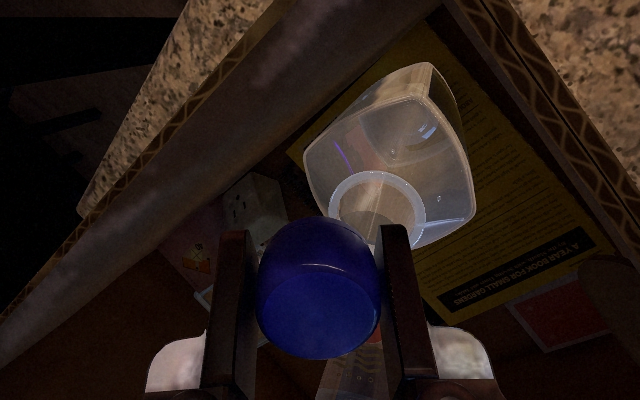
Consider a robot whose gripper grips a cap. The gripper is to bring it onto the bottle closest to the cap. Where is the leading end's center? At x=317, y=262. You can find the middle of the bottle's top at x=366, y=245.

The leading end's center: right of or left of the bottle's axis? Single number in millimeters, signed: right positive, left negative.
-11.0

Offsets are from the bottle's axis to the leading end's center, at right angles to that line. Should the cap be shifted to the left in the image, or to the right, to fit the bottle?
It should be shifted to the right.

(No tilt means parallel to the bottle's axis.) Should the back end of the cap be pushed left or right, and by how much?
Left, 16°

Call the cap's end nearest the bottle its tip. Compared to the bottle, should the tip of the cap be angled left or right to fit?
Right.

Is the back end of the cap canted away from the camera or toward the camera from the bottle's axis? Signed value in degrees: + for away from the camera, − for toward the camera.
-6

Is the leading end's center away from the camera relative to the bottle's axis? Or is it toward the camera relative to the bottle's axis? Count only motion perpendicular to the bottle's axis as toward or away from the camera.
Away

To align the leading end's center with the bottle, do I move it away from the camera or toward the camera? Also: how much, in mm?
Toward, 3.8 mm
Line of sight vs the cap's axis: 35°
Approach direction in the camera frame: [0.28, -0.42, 0.86]
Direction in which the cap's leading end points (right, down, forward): [-0.02, -0.42, 0.91]
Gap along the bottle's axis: 12.0 mm
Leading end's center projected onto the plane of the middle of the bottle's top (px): x=328, y=240
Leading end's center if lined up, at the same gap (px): x=358, y=268
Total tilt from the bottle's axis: 17°
